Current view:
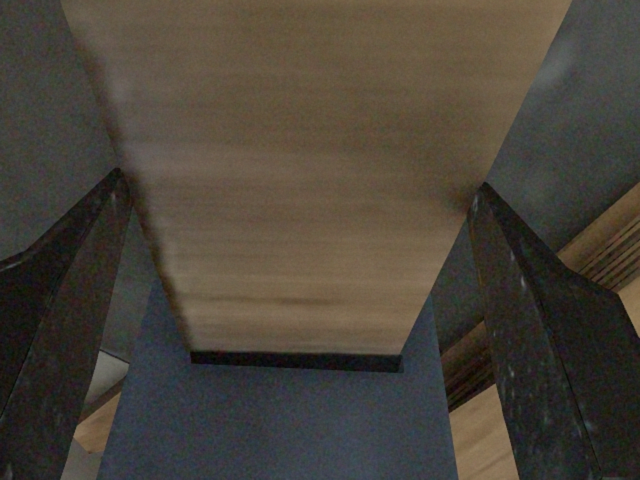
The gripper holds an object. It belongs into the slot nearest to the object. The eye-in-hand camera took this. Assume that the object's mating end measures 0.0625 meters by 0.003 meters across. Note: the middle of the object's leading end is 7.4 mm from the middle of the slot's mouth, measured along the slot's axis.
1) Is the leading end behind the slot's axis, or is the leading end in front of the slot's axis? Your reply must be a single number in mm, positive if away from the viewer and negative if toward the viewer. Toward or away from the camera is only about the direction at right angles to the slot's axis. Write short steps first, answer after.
Leading end at (292, 349), slot at (295, 358)
Gap along the axis ≈ 7.4 mm
Pushed straight in, it lands at (292, 364)
Its miss has a component of 5.8 px toward the viewer
Scale that way ≈ 2.74 px/mm
Offset = 5.8 / 2.74 = 2.1 mm
=> -2.1

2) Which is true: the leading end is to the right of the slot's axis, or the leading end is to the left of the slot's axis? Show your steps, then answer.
Leading end at (292, 349), slot at (295, 358)
Gap along the axis ≈ 7.4 mm
Pushed straight in, it lands at (292, 364)
Its miss has a component of 3.0 px to the left
Scale that way ≈ 3.28 px/mm
Offset = 3.0 / 3.28 = 0.9 mm
=> Left

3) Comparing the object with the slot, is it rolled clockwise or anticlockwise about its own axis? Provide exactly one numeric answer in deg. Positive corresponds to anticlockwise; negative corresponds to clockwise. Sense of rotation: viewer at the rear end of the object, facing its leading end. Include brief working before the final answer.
Across its leading end, its midline runs from (186, 346) to (397, 353)
Matched to the slot, that would run from (186, 343) to (397, 356)
So it's rolled about 2° anticlockwise
=> +2

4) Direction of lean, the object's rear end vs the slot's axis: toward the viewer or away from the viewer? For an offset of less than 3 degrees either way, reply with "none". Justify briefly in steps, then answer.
Leading end at (292, 349)
50 mm back along its center line: (299, 269)
If it were straight, that would be at (297, 224)
The difference has a component of 39.2 px toward the viewer
At about 3.01 px/mm, that's 39.2 / 3.01 = 13.0 mm
Its rear end leans asin(13.0 / 50) = 15° that way, so its leading end points away from the viewer
=> Toward
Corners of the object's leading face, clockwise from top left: (186, 341), (397, 348), (397, 357), (185, 351)
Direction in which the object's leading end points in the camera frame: [-0.07, 0.52, 0.85]
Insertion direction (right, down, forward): [-0.05, 0.72, 0.69]
